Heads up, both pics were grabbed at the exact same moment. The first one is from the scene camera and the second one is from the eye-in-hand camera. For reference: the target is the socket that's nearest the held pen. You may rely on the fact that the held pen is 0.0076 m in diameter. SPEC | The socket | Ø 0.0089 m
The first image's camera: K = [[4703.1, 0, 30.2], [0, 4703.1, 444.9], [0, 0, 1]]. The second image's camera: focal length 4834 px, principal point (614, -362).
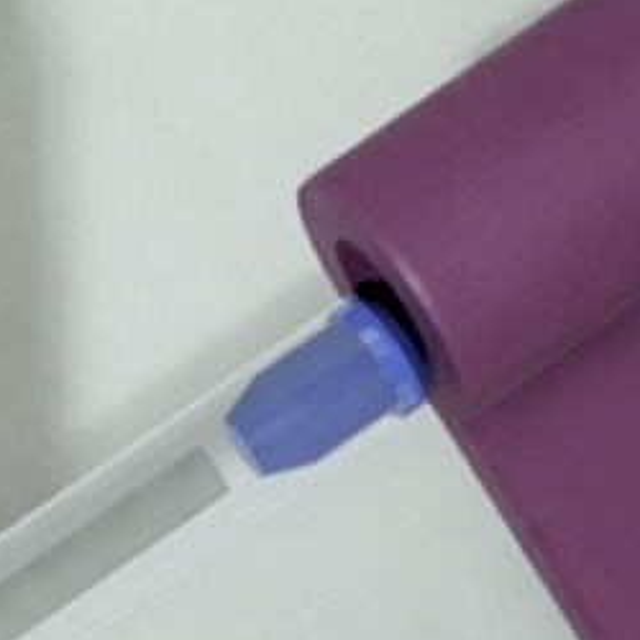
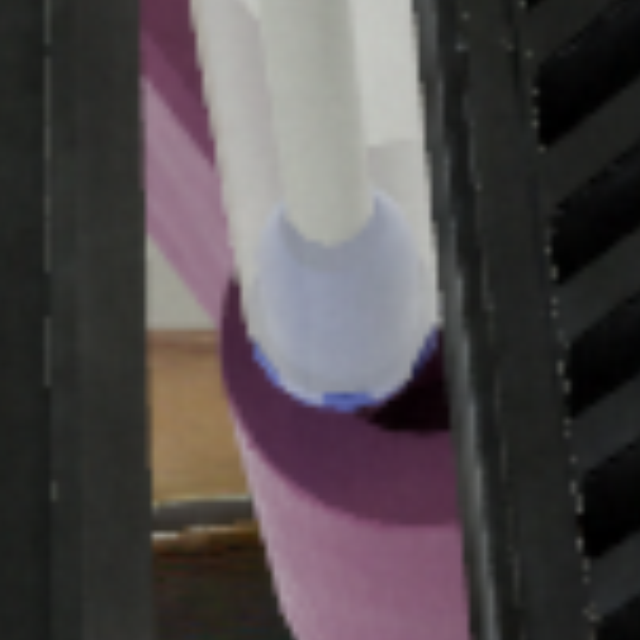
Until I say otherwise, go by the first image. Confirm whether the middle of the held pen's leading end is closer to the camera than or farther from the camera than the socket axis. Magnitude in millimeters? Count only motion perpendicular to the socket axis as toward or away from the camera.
closer, 2.0 mm
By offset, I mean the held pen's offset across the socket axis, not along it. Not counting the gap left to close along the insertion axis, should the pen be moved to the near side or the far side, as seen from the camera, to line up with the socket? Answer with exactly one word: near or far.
far
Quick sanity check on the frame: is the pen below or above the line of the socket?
Below
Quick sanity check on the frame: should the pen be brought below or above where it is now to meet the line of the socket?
Above
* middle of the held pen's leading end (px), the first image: (399, 340)
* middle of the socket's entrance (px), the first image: (381, 302)
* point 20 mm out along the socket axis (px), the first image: (98, 500)
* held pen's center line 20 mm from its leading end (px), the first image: (112, 539)
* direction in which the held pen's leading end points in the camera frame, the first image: [0.82, -0.56, 0.12]
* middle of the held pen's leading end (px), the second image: (345, 327)
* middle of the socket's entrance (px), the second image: (425, 328)
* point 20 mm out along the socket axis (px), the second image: (397, 141)
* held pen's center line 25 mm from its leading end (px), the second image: (313, 75)
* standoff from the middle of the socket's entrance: 0.9 mm
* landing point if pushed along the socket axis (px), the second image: (346, 334)
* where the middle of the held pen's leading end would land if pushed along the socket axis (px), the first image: (411, 332)
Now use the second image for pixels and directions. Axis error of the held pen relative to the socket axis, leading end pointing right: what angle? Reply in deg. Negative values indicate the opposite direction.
-1
